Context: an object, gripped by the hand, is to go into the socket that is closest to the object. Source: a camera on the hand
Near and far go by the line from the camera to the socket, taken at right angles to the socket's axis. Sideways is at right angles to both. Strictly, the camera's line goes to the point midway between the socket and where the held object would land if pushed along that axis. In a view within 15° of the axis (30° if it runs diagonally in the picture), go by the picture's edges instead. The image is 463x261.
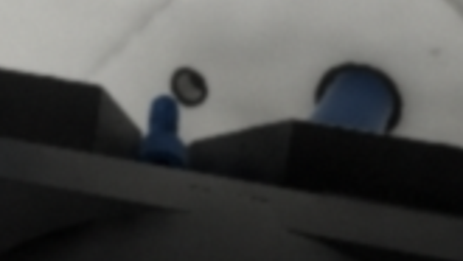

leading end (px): [164, 107]
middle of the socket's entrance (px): [188, 87]
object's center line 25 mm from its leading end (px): [161, 162]
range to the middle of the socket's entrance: 19.0 cm
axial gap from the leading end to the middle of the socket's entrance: 17.7 mm
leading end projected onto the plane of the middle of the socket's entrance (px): [190, 87]

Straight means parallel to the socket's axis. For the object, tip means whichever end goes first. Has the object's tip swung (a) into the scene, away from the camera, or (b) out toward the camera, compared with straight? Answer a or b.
a
